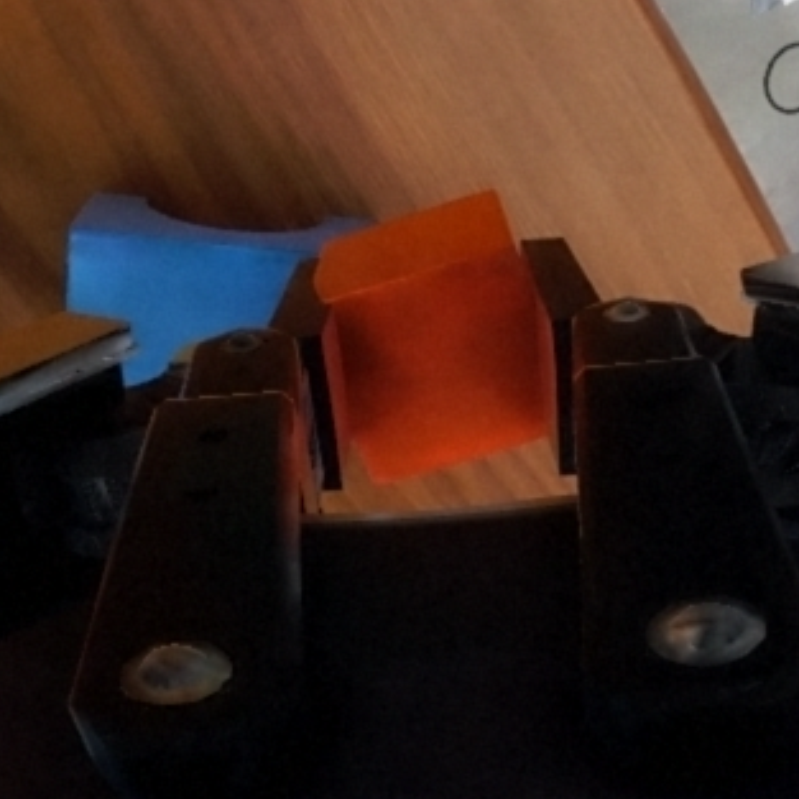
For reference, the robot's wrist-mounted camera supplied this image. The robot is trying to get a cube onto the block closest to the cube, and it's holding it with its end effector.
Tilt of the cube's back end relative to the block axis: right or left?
Left

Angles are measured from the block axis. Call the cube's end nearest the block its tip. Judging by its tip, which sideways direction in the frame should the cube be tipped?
Left

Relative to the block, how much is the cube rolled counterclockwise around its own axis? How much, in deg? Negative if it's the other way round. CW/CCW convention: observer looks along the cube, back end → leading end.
+25

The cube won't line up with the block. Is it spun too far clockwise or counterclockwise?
It's spun 25° too far counterclockwise.

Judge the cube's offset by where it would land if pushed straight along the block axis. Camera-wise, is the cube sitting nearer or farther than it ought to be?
nearer

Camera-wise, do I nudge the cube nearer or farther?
farther

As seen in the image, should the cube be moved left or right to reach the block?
Left

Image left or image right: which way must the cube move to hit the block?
Image left

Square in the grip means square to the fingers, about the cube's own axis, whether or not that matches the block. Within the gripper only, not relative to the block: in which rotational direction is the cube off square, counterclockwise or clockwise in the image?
Counterclockwise

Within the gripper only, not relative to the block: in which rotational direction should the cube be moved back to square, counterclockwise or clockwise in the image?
Clockwise

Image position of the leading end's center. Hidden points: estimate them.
(436, 294)

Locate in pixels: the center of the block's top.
(231, 322)

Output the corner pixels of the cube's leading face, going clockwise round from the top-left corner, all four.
(322, 240), (495, 186), (547, 342), (381, 393)

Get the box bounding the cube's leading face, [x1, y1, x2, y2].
[322, 186, 547, 393]

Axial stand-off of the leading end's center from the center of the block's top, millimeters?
16.2 mm

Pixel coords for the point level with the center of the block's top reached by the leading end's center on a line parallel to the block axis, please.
(417, 265)
